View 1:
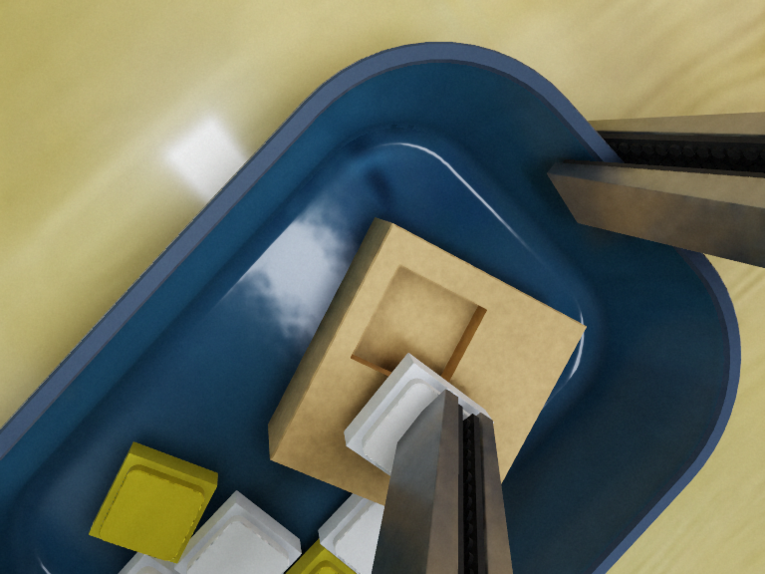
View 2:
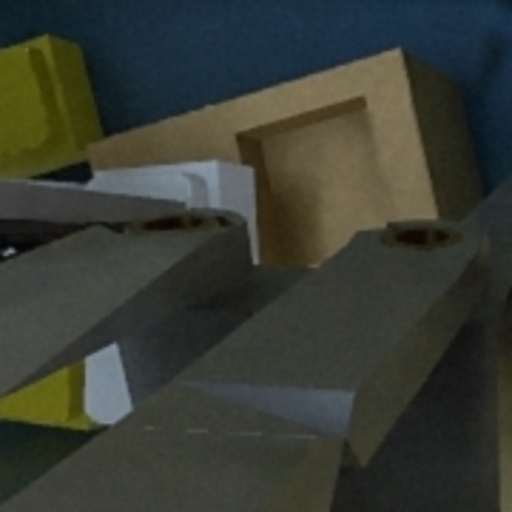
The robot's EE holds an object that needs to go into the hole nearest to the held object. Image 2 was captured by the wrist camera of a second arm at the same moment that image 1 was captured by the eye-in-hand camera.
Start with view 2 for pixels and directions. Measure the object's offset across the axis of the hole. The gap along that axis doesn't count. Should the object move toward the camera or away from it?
toward
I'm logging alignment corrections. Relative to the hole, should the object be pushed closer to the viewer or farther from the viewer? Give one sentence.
It should be pushed closer to the viewer.
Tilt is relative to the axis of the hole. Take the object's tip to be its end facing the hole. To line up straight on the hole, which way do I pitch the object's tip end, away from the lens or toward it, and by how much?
Away from the lens, 4.8°
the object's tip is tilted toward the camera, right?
yes
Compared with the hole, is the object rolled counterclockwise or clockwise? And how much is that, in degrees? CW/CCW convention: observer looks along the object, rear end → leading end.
Clockwise, 10.4°
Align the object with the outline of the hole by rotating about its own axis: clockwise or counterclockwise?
Counterclockwise
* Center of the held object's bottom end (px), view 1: x=415, y=420
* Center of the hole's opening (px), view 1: x=419, y=333
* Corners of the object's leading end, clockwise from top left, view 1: x=408, y=352, x=485, y=409, x=421, y=485, x=343, y=431
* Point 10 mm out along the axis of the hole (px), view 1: x=428, y=341
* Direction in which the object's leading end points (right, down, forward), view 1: [-0.12, -0.21, 0.97]
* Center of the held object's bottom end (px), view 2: x=197, y=246
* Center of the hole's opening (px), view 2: x=315, y=187
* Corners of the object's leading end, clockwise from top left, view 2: x=136, y=177, x=254, y=167, x=261, y=317, x=144, y=320
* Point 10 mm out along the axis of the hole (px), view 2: x=285, y=182
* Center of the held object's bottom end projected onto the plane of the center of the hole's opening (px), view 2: x=232, y=247
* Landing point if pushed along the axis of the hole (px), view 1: x=407, y=408
